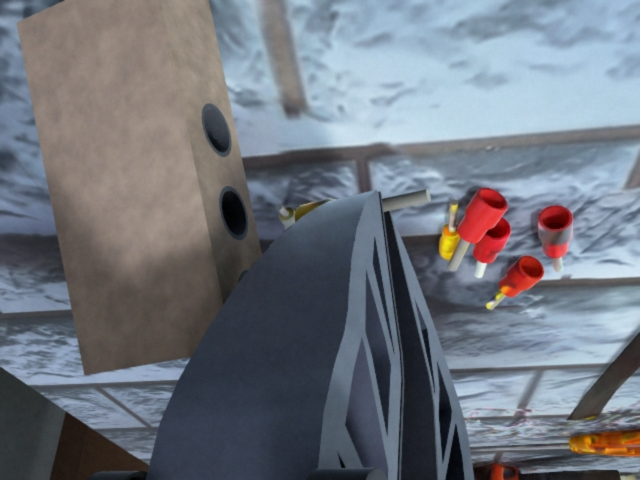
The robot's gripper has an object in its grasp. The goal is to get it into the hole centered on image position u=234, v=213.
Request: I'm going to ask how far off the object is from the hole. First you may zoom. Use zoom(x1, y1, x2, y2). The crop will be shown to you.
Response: zoom(160, 20, 490, 350)
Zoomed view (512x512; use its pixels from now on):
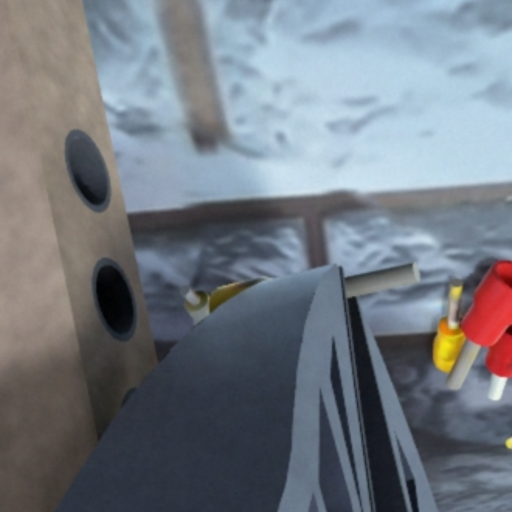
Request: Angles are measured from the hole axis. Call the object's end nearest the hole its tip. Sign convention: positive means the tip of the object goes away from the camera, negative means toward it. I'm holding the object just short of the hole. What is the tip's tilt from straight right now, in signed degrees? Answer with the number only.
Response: 6.5
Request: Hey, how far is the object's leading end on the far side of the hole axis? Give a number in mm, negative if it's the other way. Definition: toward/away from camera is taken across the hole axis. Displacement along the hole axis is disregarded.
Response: 9.0
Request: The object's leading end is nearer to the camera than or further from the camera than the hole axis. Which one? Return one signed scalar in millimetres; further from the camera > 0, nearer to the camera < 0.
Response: 9.0
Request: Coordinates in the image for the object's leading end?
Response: [223, 316]
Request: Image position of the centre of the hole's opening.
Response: [115, 299]
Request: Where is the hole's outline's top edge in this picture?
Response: [106, 264]
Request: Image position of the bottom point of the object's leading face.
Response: [230, 345]
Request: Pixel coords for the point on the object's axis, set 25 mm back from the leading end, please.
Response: [397, 274]
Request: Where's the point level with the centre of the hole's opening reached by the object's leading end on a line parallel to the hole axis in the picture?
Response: [155, 333]
